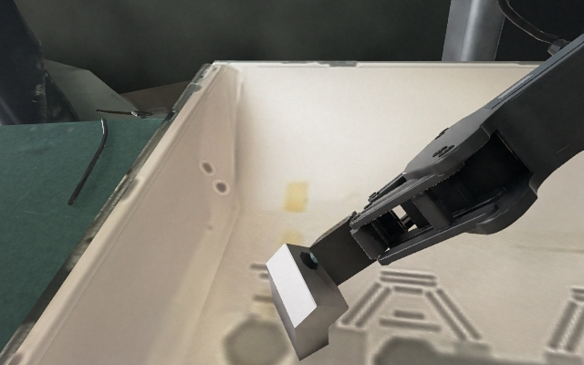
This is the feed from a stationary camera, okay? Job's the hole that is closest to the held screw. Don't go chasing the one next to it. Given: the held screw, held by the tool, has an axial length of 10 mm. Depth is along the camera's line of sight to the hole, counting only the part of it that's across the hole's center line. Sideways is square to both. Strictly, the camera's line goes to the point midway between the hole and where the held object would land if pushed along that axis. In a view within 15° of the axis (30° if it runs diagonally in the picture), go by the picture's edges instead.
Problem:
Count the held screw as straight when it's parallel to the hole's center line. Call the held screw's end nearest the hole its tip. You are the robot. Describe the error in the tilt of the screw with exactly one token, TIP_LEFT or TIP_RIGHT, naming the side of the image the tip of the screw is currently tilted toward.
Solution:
TIP_LEFT
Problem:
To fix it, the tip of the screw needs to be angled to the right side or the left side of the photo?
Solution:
It needs to be angled to the right side.
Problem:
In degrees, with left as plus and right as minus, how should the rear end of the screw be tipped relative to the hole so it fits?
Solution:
+15°
